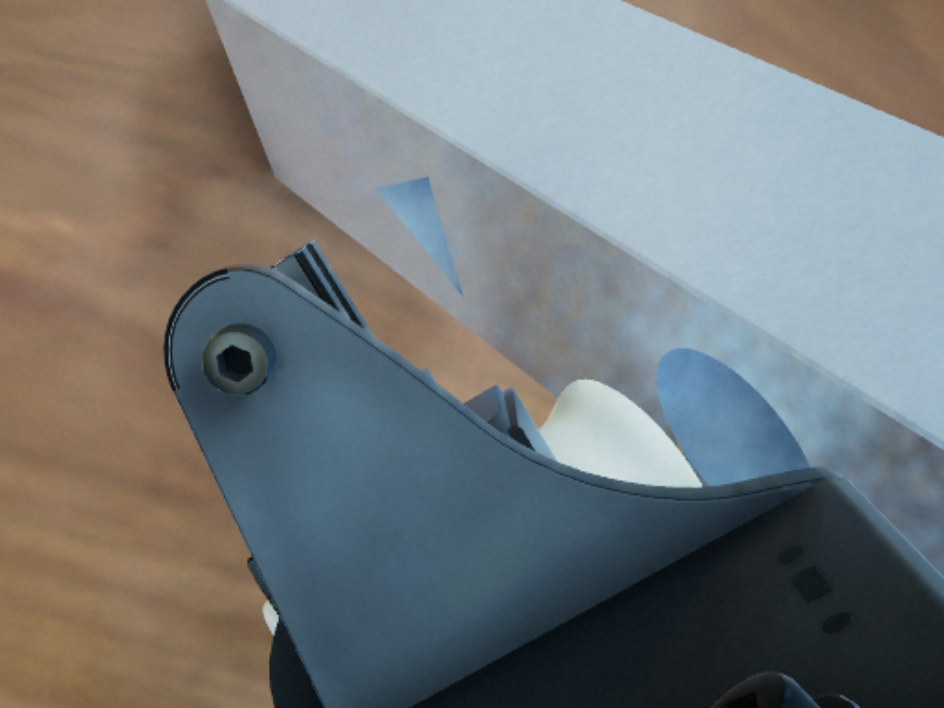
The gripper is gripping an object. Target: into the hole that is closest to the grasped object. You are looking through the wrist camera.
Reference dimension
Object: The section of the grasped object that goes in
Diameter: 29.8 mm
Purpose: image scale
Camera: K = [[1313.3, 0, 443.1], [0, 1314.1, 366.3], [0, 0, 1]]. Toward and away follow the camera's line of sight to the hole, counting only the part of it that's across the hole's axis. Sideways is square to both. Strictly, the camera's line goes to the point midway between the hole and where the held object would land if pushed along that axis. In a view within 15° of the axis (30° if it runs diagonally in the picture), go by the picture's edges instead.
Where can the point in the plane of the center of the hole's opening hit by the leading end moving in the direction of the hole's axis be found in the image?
(720, 415)

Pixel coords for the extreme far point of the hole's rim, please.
(697, 472)

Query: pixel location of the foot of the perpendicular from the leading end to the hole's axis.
(655, 505)

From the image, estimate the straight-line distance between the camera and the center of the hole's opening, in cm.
18.2 cm

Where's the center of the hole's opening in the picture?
(734, 446)

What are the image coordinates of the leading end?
(640, 474)

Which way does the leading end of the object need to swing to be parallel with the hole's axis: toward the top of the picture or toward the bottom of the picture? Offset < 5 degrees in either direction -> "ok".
ok

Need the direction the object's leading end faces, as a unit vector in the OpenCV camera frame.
[0.79, -0.54, 0.30]

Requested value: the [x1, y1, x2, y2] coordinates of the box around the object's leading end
[565, 378, 722, 567]

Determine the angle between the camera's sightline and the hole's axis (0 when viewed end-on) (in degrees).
65 degrees

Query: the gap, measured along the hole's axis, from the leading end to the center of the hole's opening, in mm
14.3 mm

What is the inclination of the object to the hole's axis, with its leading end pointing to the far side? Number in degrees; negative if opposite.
1

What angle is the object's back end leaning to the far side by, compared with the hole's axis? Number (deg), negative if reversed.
-1

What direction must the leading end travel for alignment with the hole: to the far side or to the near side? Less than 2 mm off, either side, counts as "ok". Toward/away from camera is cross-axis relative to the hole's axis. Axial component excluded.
far side

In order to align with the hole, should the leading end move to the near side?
no
